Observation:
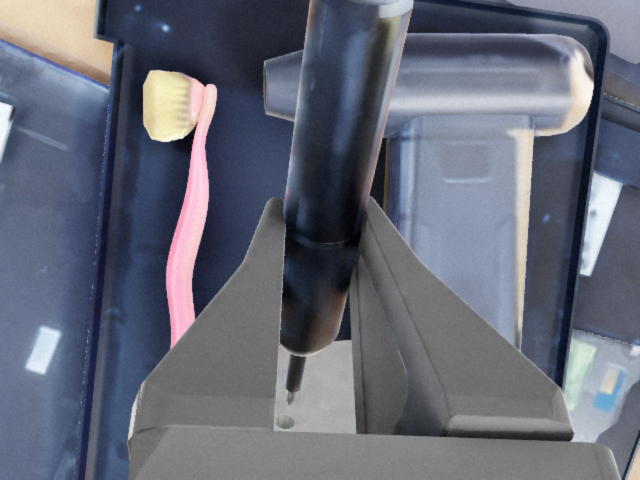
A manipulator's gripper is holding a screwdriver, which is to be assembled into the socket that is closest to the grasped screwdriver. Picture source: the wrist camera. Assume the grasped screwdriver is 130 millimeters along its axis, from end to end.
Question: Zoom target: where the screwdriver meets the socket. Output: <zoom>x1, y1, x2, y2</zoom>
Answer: <zoom>210, 300, 370, 460</zoom>
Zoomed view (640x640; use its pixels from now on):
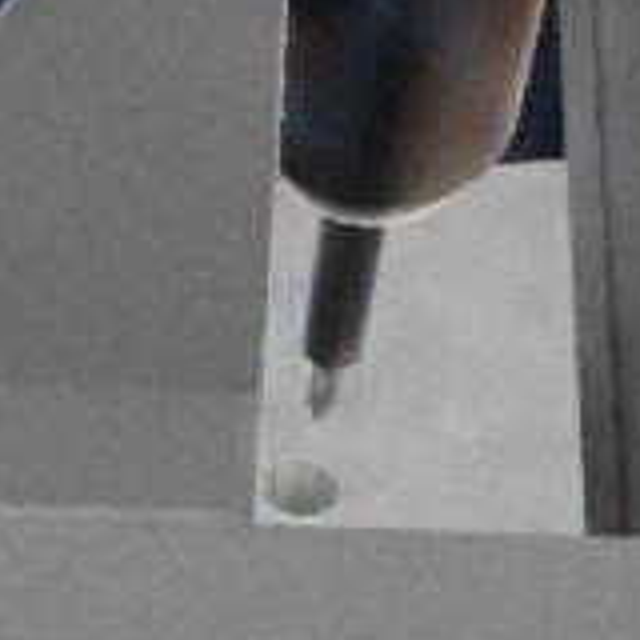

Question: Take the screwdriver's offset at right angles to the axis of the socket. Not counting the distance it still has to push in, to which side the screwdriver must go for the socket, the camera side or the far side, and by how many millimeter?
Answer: To the far side, 2.0 mm.

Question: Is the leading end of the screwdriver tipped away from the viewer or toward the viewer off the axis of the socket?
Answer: away

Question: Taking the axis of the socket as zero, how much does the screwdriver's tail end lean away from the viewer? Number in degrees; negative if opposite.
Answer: -14

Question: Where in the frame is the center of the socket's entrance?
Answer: [300, 488]

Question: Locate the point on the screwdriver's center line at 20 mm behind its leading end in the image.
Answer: [347, 257]

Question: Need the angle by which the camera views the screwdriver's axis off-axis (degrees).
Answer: 34

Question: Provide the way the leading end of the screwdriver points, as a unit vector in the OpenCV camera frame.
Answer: [-0.13, 0.72, 0.68]

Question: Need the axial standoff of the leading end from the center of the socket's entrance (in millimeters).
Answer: 9.0

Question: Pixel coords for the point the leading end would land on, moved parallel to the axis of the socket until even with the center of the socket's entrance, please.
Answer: [303, 507]

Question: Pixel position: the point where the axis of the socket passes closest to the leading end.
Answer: [315, 400]
